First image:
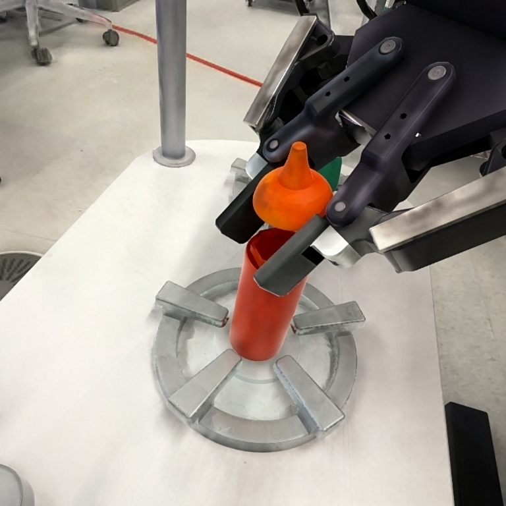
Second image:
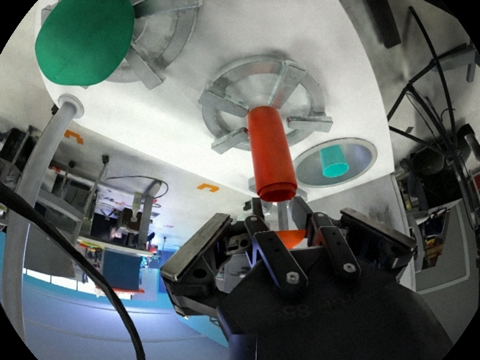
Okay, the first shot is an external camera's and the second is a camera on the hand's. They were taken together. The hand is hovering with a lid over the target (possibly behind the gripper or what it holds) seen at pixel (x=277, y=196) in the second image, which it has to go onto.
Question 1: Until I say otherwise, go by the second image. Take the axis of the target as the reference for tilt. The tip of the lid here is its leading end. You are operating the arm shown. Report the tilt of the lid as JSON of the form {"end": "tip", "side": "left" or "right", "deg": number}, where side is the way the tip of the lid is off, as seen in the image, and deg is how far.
{"end": "tip", "side": "right", "deg": 2}
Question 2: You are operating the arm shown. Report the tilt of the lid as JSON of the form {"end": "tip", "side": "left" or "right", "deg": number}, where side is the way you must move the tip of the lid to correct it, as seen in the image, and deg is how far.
{"end": "tip", "side": "left", "deg": 2}
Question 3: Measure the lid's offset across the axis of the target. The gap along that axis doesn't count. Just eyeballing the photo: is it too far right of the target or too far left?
It's too far right.
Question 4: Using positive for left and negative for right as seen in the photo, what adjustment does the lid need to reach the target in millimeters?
+1.7 mm
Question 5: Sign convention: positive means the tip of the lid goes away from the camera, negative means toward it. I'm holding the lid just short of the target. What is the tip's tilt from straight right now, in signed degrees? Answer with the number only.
-8
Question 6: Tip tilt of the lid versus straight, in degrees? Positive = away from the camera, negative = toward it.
-8°
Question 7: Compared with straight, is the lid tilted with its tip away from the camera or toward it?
It's tilted with its tip toward the camera.
